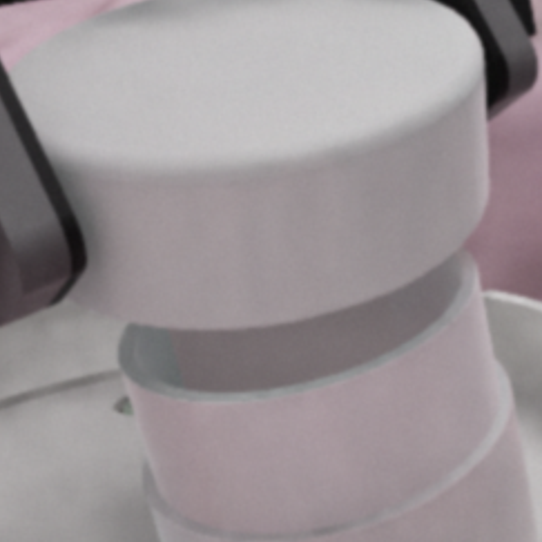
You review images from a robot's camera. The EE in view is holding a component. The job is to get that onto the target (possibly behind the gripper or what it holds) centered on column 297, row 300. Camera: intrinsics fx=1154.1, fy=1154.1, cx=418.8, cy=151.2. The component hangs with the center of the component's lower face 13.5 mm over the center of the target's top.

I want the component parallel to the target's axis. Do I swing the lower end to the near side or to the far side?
near side
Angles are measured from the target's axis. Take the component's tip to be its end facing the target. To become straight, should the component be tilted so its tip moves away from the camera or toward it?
It should be tilted so its tip moves toward the camera.
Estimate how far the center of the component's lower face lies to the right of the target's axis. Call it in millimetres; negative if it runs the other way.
-1.2
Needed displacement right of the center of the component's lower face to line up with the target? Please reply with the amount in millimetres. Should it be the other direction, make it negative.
+1.2
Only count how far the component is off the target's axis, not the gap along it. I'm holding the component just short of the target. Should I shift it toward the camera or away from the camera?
I should shift it toward the camera.
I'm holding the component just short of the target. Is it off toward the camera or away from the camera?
It's off away from the camera.
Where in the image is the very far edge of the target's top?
[281, 234]
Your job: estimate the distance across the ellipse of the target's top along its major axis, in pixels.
370
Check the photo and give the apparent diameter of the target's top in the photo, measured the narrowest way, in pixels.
158
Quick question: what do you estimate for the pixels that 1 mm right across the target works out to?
8.1
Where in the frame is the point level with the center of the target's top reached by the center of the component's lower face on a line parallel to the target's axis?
[286, 295]
